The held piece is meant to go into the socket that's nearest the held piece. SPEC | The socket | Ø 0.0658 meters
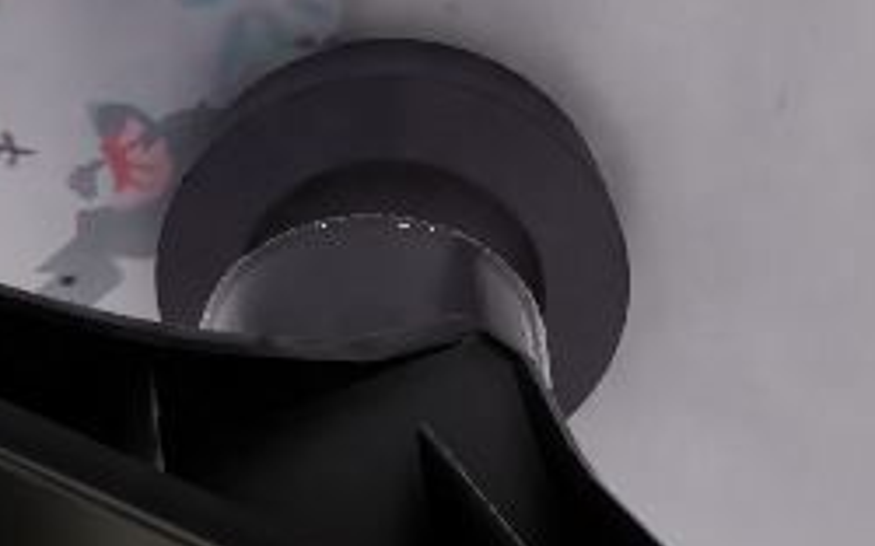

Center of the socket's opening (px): (389, 300)
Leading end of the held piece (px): (371, 355)
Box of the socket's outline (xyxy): [235, 158, 545, 424]
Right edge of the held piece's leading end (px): (543, 360)
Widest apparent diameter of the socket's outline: 310 px
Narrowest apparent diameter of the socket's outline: 264 px
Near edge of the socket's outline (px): (397, 159)
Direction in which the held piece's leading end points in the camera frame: [0.02, -0.54, 0.84]
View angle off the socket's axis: 32 degrees
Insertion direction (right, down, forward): [0.06, -0.43, 0.90]
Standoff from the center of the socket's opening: 31.5 mm
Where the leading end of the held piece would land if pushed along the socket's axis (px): (376, 268)

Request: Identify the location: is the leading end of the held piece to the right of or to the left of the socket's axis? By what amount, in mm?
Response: 3.0 mm left

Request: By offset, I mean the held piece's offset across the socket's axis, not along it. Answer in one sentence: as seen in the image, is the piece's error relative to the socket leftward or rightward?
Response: Its error is leftward.

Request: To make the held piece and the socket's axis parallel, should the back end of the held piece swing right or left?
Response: Left

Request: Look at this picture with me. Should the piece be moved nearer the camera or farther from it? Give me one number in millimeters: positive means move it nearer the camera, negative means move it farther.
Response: -7.5 mm

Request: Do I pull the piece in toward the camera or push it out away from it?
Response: Push it out away from the camera, 7.5 mm.

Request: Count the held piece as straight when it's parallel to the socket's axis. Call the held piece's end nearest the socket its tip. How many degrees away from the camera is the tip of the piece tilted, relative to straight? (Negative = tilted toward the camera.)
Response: -7°

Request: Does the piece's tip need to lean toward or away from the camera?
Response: It needs to lean away from the camera.
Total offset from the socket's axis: 8.1 mm
